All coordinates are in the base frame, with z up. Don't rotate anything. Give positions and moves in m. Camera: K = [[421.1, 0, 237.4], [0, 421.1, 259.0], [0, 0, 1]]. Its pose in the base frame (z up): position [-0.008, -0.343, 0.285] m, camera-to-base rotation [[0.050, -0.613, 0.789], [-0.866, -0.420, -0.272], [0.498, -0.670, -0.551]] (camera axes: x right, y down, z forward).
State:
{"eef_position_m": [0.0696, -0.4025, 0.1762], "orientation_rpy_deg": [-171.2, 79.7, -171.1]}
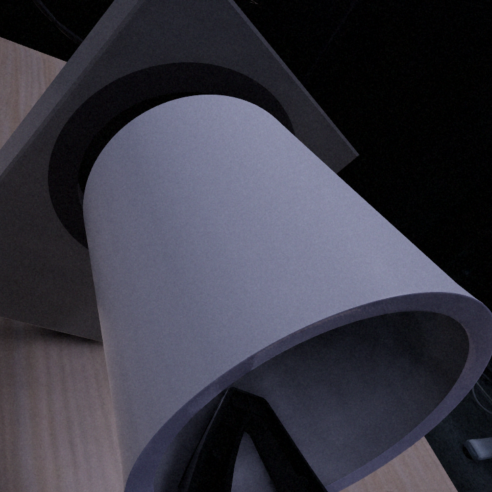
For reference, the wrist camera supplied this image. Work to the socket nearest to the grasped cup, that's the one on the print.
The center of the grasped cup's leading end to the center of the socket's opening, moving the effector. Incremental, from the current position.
[0.0306, 0.0066, -0.0130]
